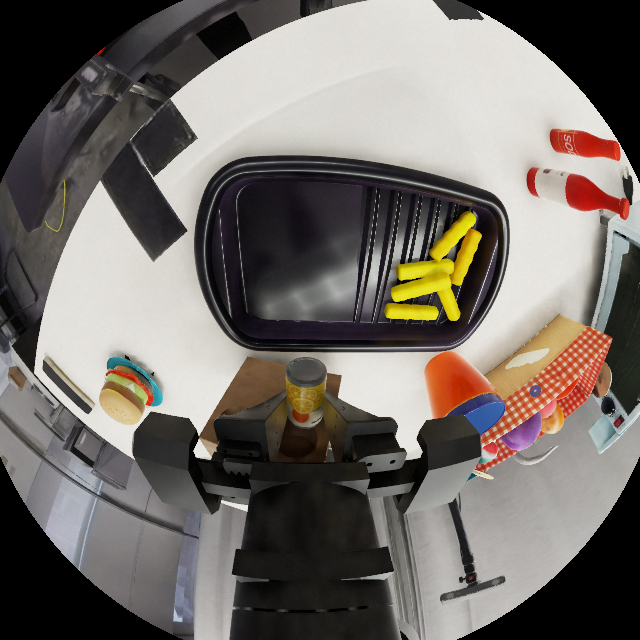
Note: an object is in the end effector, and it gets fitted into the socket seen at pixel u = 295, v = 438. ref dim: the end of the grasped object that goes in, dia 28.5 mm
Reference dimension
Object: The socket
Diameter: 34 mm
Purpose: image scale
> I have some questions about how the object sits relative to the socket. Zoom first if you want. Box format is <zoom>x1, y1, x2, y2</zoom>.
<zoom>220, 330, 380, 490</zoom>
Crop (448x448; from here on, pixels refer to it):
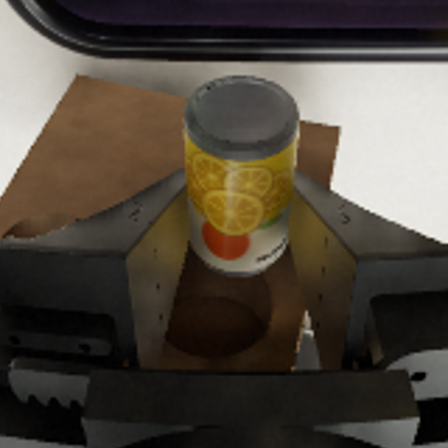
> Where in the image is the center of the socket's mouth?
[211, 303]
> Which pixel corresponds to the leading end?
[238, 246]
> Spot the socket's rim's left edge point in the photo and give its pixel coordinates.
[150, 301]
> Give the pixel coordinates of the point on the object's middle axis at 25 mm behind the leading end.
[239, 188]
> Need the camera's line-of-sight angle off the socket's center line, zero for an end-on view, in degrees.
28
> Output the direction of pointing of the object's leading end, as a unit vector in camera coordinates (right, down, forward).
[-0.06, 0.88, 0.47]
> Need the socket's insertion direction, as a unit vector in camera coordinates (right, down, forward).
[-0.06, 0.83, 0.55]
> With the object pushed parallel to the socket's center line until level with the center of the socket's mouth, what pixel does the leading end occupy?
[238, 249]
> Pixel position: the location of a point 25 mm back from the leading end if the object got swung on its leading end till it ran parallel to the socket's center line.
[240, 195]
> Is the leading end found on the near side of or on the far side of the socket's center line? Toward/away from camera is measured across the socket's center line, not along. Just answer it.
far side
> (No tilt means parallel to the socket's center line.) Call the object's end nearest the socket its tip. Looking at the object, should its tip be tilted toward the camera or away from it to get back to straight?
away
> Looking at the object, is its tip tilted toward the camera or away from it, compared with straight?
toward
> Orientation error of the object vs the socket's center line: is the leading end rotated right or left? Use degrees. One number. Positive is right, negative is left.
0
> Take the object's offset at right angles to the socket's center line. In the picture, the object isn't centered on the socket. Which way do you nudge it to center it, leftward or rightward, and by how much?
Leftward, 7.4 mm
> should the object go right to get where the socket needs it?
no
